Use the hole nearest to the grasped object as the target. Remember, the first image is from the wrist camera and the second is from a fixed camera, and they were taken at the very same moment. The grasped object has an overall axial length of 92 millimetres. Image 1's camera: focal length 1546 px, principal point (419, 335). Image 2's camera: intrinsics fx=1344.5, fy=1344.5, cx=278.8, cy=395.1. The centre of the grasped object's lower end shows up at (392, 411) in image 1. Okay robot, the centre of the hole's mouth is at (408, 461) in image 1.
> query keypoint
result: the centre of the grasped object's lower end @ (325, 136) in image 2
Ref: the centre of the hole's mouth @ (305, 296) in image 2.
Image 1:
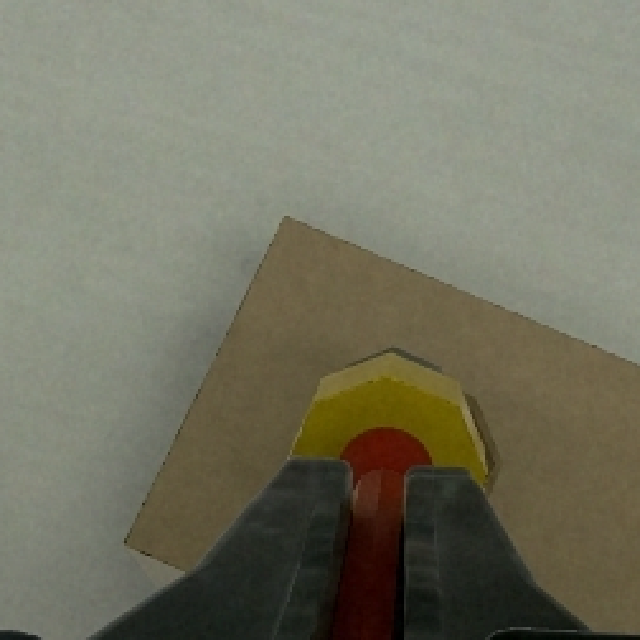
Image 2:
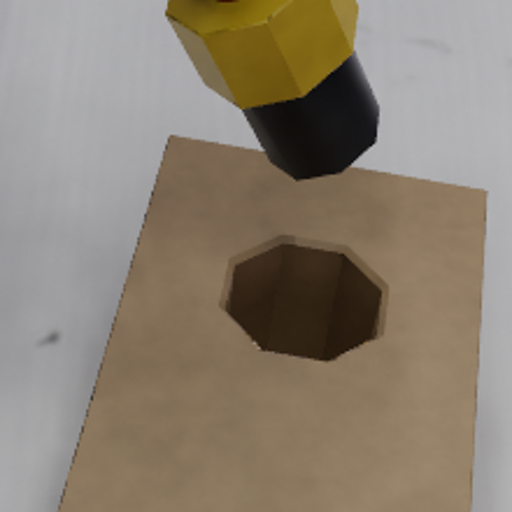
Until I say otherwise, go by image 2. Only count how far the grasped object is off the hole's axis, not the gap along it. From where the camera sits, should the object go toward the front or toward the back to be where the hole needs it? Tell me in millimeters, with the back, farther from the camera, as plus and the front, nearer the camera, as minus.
-3 mm

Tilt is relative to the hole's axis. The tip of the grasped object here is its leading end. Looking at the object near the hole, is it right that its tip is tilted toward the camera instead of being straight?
No

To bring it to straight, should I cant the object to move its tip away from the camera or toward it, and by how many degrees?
Tip toward the camera, 8°

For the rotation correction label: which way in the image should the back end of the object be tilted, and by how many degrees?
Right, 27°

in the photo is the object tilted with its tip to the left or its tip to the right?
right

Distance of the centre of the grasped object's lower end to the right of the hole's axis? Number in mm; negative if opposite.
-1

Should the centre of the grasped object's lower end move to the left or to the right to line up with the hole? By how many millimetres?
1 mm right
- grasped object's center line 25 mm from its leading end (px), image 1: (386, 462)
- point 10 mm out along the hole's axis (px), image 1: (412, 446)
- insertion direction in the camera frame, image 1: [-0.06, 0.29, 0.95]
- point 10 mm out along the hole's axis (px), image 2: (313, 250)
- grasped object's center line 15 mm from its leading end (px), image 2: (287, 59)
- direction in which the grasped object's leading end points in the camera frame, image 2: [0.37, 0.54, 0.75]
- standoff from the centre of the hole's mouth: 29 mm
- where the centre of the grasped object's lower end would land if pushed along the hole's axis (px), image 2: (300, 279)
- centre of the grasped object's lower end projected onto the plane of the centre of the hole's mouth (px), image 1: (384, 459)
